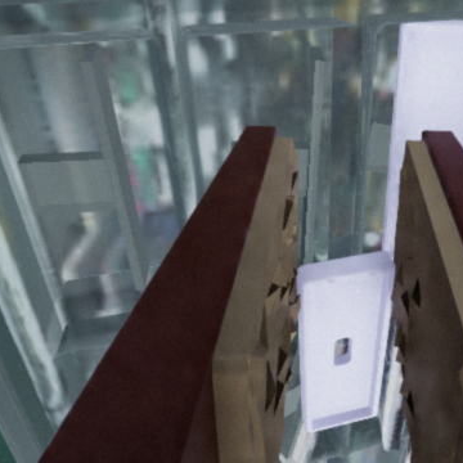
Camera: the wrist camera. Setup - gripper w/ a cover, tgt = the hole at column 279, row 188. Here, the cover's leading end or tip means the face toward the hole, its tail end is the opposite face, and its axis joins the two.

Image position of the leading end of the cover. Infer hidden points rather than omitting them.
[339, 342]
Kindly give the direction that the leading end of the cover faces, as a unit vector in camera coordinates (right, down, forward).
[-0.27, -0.67, 0.69]
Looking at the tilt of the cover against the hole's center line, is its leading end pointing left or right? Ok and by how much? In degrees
3° right
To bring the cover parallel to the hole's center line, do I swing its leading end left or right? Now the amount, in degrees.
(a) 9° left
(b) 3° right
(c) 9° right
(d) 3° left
d
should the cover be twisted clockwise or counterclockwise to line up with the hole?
clockwise
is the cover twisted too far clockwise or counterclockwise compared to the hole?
counterclockwise
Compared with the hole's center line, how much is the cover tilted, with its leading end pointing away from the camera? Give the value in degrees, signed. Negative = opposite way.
-6
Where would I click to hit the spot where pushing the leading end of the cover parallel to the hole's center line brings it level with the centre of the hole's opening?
[321, 297]
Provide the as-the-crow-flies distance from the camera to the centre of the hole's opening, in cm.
7.8 cm
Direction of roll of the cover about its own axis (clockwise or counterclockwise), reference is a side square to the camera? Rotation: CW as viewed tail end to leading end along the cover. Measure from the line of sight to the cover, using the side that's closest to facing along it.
clockwise
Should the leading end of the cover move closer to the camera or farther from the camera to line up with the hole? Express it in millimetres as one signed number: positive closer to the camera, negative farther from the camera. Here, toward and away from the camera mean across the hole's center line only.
+22
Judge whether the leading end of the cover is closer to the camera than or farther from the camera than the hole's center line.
farther
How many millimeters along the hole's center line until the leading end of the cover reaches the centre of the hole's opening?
10 mm
